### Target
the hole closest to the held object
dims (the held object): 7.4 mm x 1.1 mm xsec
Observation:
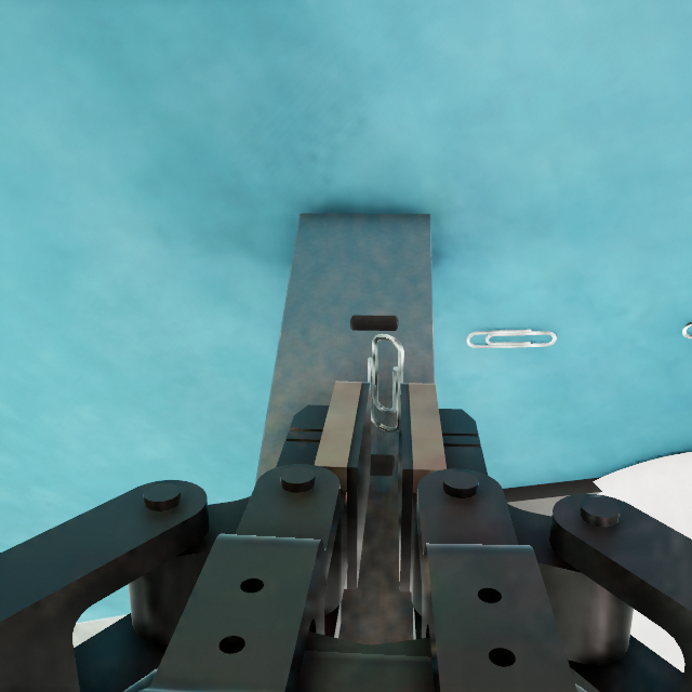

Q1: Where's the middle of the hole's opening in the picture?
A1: x=367, y=464

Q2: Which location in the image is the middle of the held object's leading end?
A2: x=385, y=430

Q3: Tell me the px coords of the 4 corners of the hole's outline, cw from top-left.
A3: x=339, y=453, x=396, y=454, x=395, y=476, x=337, y=474

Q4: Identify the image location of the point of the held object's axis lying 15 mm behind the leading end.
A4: x=385, y=382

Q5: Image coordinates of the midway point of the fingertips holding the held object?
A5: x=384, y=443

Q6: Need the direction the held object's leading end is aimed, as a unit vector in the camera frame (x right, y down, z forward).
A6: [0.03, 0.70, 0.72]

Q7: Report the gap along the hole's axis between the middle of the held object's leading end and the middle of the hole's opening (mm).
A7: 2.2

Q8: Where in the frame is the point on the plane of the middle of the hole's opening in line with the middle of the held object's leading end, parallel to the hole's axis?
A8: x=385, y=436

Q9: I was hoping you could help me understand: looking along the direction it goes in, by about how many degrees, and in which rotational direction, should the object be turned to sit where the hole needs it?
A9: 24° counterclockwise

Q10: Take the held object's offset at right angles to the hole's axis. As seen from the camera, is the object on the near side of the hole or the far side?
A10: far

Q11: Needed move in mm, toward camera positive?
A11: 7.2 mm

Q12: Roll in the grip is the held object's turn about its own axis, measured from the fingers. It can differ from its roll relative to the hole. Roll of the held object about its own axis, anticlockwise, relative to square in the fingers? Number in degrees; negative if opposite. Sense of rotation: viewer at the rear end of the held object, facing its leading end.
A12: -24

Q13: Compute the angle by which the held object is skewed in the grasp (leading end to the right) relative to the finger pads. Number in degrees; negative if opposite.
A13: 0
